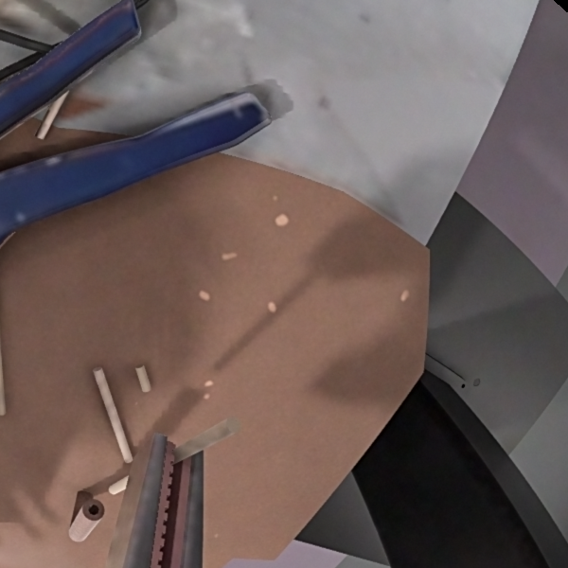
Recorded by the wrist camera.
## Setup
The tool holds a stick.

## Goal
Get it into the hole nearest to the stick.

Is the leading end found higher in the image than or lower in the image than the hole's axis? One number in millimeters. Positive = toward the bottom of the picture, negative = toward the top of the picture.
-7
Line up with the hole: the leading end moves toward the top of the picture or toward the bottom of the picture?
Down
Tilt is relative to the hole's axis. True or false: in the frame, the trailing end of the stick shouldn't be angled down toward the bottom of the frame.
True
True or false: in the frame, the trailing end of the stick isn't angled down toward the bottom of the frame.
False
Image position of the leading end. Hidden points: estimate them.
(113, 489)
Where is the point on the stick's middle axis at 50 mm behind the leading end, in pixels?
(154, 467)
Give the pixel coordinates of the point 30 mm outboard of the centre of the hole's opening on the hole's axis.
(106, 491)
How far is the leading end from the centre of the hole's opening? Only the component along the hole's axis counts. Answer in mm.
13 mm
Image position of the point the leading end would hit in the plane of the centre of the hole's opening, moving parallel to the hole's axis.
(107, 497)
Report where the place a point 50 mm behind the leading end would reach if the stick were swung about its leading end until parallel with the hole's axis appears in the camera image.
(143, 448)
